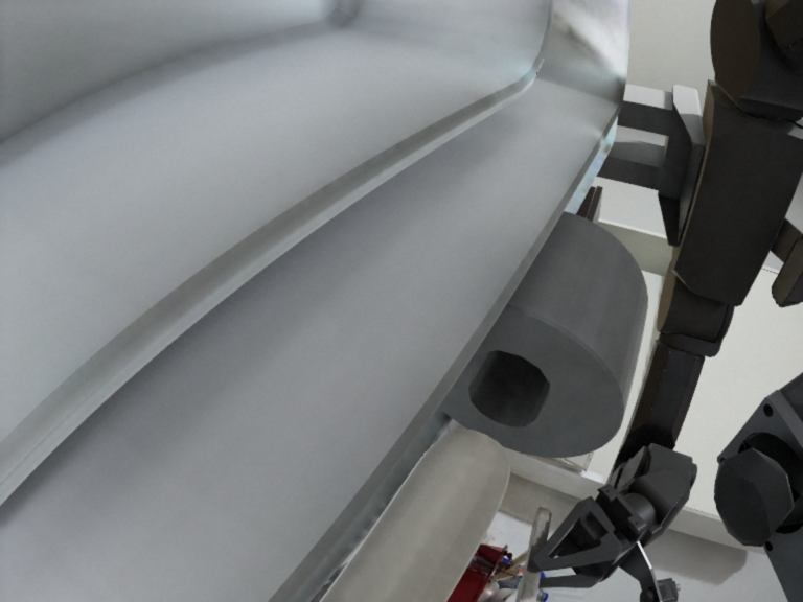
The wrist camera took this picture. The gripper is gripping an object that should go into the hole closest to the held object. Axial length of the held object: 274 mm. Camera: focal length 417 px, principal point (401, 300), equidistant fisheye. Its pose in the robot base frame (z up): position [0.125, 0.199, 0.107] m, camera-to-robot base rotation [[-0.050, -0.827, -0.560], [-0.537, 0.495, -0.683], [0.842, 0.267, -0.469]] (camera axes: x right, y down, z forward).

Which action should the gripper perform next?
Swing the object's rear end 3° closer to the camera, pivoting on its leading end. Shift the object 0.6 mm left and 2.7 mm farther from the camera. Then slide it straight in.
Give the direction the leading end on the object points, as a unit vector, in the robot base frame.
[0.22, -0.98, 0.02]
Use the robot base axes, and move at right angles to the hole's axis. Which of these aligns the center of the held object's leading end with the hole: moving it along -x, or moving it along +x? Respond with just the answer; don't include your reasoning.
-x
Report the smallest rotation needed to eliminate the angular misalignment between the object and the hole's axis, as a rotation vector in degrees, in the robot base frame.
[1, 0, -2]
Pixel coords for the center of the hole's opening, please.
(506, 393)
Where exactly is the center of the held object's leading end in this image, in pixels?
(481, 447)
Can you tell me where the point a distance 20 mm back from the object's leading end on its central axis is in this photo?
(426, 539)
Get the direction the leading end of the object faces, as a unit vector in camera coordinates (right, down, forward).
[0.53, -0.66, 0.54]
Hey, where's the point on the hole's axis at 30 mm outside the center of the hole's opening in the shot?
(436, 518)
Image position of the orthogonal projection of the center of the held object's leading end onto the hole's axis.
(475, 450)
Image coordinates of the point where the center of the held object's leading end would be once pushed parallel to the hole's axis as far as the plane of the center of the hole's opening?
(512, 388)
